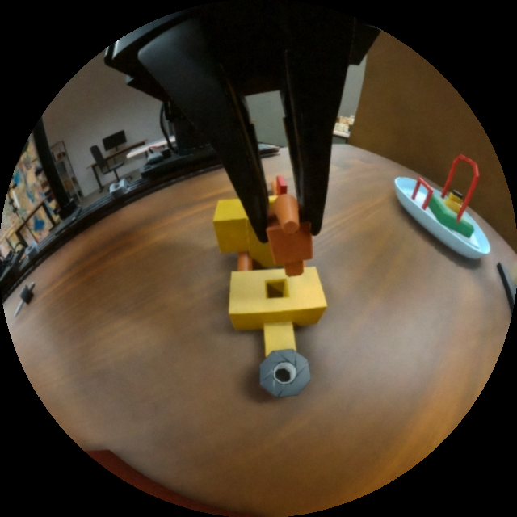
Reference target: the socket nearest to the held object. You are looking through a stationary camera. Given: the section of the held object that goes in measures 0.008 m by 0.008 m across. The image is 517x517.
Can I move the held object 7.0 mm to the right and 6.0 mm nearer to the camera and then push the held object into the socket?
Not yet. That move goes the wrong way. Tilt the held object's top 11 degrees to the right, pivoting on its leading end. Twist it 4 degrees anticlockwise, as seen from its top. Move the held object 7.0 mm to the left and 6.0 mm nearer to the camera. Then slide it straight in.
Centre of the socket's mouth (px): (276,288)
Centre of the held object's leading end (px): (294,271)
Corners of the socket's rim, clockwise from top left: (265,280), (285,279), (288,296), (267,297)
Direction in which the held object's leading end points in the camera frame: [0.22, 0.72, 0.66]
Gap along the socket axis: 6.4 mm
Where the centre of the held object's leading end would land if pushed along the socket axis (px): (292,280)
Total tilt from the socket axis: 11 degrees
